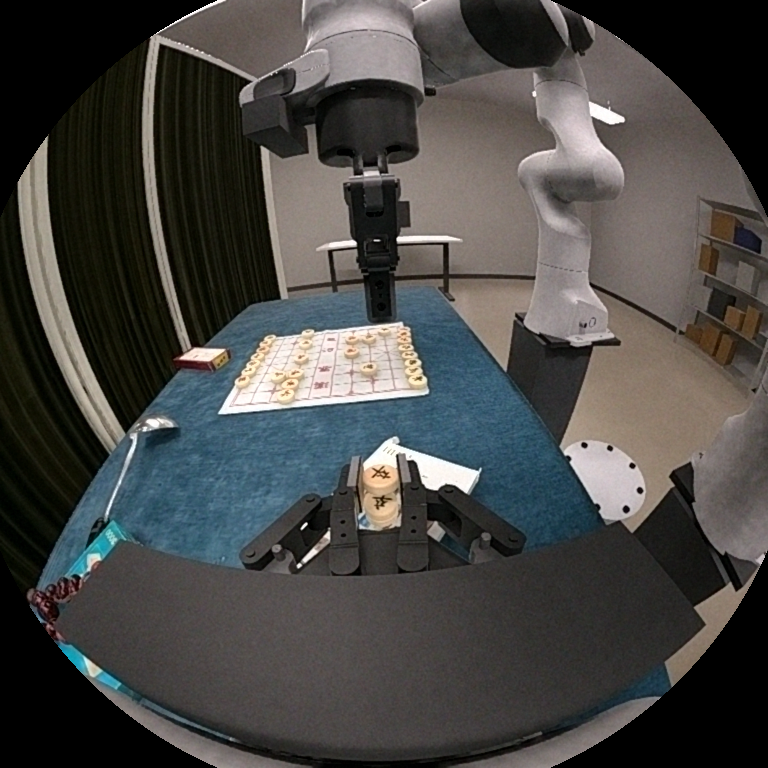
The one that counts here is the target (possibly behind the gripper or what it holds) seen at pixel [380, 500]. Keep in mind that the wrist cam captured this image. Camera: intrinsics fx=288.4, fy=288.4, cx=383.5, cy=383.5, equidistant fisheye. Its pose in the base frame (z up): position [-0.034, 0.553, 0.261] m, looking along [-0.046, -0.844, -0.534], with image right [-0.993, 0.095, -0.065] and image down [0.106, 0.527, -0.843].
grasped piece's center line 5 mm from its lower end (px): (380, 479)
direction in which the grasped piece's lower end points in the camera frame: [0.07, 0.93, 0.36]
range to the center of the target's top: 21.8 cm
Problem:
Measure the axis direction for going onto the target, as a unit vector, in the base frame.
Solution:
[0.00, 0.00, -1.00]
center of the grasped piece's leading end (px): (381, 484)
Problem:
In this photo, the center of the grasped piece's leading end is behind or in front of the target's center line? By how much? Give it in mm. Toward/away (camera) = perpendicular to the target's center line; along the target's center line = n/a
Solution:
2 mm behind
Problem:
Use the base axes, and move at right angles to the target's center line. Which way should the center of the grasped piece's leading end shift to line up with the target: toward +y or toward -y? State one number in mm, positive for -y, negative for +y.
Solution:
-2
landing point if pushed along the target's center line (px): (383, 498)
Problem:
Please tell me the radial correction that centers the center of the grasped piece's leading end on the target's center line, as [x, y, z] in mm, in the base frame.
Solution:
[2.3, 2.0, 0.0]
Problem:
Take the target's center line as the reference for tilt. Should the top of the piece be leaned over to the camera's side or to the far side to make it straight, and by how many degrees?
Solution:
To the camera's side, 11 degrees.
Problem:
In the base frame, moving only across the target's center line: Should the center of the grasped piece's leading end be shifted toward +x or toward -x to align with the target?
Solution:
+x
